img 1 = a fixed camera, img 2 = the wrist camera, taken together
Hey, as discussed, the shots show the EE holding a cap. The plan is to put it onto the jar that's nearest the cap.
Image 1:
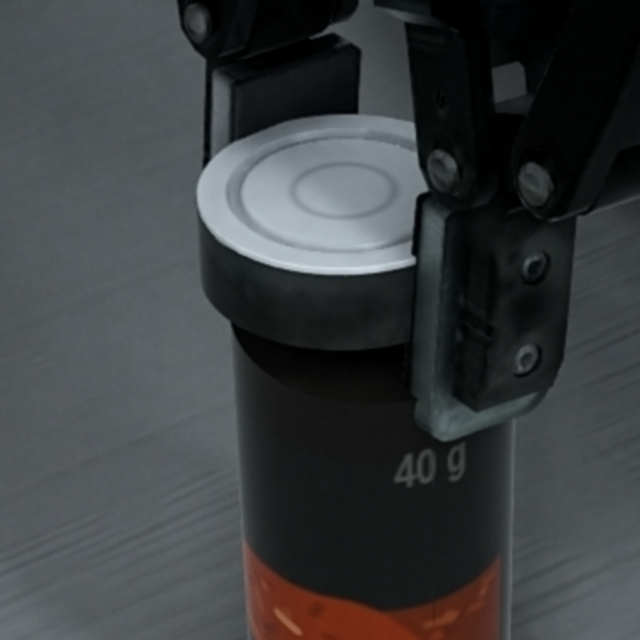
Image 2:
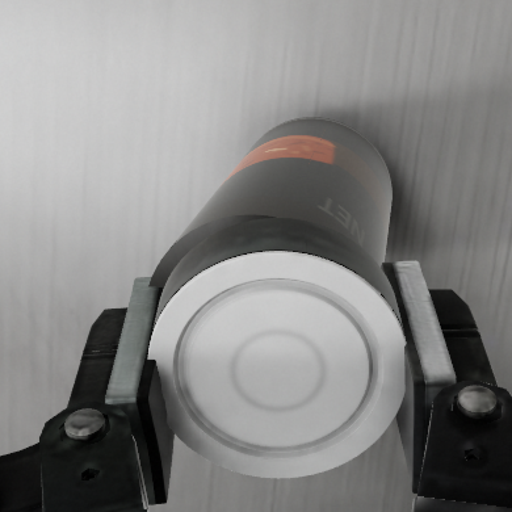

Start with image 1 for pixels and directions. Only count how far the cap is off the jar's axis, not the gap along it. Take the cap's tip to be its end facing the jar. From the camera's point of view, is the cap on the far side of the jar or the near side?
The far side
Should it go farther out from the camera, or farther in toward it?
Farther in toward the camera, 2.5 mm.
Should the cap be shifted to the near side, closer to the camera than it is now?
Yes
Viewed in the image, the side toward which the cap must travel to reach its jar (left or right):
Right
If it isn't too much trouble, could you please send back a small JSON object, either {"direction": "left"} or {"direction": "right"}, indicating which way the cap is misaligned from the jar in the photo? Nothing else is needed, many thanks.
{"direction": "left"}
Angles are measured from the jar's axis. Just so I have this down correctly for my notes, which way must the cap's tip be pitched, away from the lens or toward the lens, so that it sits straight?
Away
